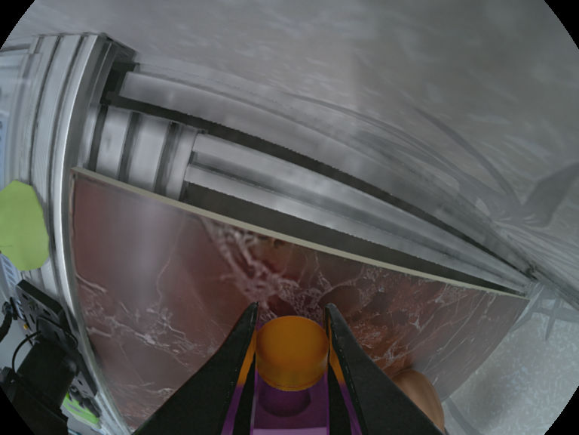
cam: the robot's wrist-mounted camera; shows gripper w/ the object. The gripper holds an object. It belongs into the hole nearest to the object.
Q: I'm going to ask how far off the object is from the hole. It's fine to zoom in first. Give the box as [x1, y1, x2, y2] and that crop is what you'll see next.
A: [220, 275, 380, 435]
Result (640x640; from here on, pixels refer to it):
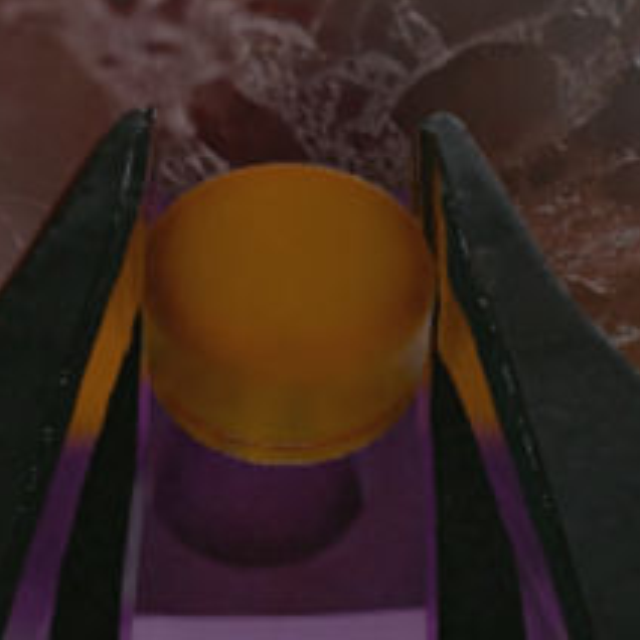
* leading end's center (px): (285, 352)
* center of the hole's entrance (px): (256, 472)
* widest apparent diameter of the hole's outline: 223 px
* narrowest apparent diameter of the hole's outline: 180 px
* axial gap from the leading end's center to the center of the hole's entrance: 38.4 mm
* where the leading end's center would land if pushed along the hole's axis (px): (281, 493)
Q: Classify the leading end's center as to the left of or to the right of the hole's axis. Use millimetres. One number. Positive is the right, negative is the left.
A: +3.5
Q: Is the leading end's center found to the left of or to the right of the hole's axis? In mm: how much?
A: 3.5 mm right
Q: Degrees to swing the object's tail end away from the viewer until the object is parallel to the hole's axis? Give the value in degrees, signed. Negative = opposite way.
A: -1.5
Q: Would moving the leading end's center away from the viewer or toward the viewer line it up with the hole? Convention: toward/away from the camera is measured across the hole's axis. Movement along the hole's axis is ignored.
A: away
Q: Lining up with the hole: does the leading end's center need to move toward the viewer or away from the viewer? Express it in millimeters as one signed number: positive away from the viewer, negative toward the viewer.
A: +3.5
